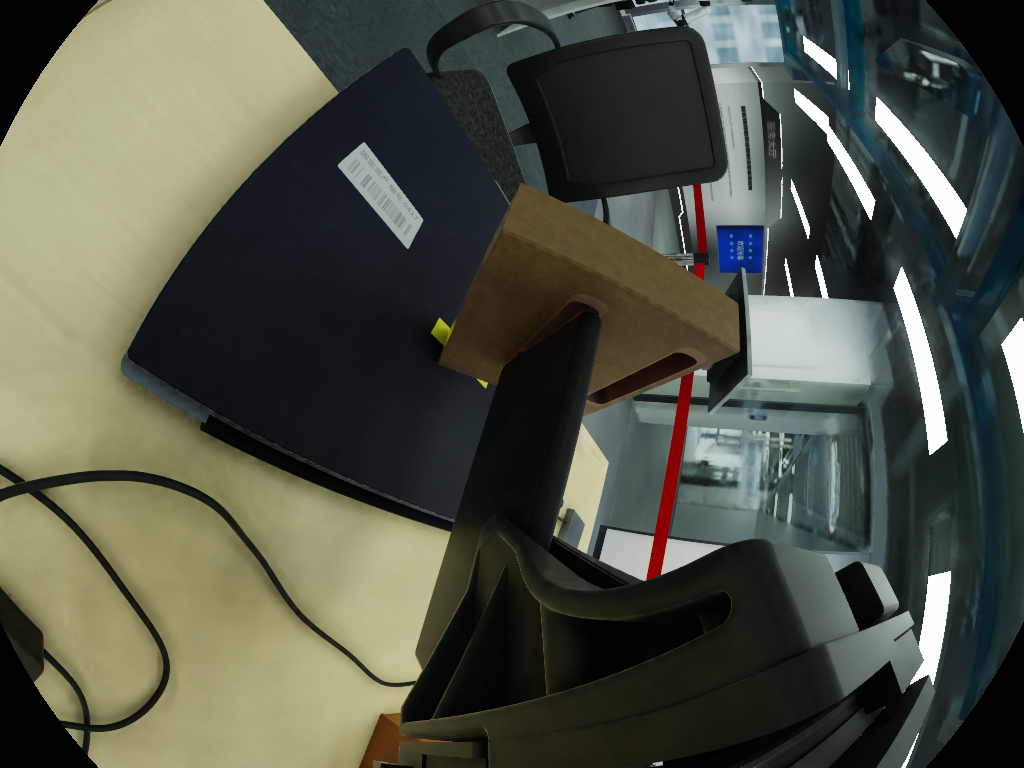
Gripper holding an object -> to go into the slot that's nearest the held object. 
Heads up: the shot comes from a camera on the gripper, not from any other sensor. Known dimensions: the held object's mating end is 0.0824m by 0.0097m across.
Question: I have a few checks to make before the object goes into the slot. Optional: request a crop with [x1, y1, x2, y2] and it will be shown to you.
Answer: [350, 220, 690, 560]
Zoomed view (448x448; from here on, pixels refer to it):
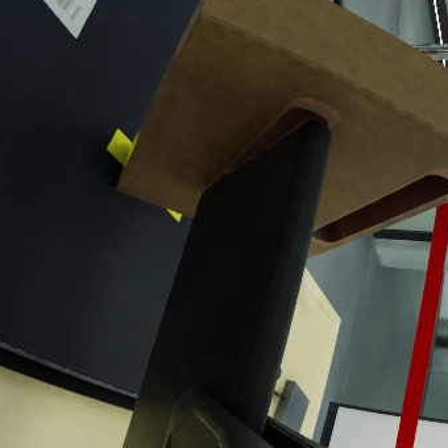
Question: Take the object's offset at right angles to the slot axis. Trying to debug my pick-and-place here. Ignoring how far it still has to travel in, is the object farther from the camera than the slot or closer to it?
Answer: Closer
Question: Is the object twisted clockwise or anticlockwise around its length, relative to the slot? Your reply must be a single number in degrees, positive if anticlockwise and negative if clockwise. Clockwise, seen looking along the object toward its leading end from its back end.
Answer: -5
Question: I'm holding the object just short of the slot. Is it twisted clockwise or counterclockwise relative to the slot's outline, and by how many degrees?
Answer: Clockwise, 5 degrees.
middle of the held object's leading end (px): [257, 163]
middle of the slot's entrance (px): [255, 165]
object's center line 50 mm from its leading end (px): [218, 300]
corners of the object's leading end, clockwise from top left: [203, 189], [312, 113], [335, 126], [220, 196]
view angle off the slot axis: 63 degrees
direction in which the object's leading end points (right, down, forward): [0.27, -0.90, 0.35]
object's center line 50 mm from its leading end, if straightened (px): [221, 301]
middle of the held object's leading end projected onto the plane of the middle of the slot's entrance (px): [257, 161]
